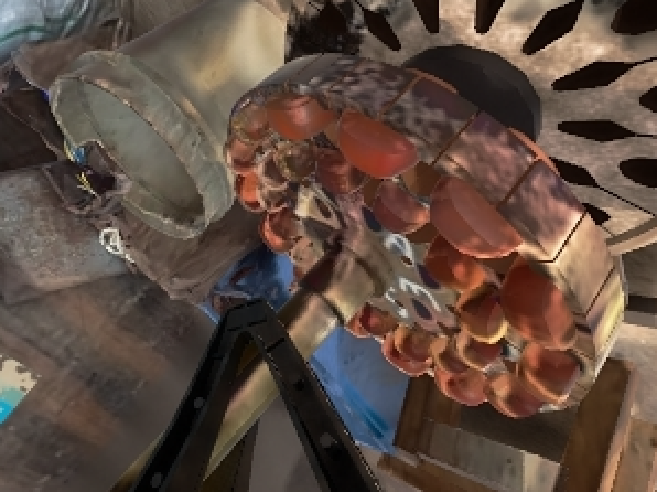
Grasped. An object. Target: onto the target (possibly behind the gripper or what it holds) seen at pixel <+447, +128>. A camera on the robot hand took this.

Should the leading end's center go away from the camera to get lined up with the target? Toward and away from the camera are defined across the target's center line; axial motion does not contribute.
no
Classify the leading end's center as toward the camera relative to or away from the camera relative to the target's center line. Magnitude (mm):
away, 11 mm
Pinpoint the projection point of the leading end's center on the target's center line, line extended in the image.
[406, 194]
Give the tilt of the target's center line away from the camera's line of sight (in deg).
39 degrees
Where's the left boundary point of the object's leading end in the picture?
[274, 117]
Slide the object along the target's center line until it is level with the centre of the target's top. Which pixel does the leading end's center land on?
[440, 149]
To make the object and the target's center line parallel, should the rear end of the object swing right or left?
right
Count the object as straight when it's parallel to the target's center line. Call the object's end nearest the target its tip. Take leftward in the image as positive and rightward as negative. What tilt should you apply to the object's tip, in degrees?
9°
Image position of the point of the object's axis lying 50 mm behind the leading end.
[307, 317]
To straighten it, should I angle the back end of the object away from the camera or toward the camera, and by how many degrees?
Toward the camera, 8 degrees
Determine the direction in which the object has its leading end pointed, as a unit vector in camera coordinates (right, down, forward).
[0.69, -0.62, 0.36]
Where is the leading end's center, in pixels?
[400, 214]
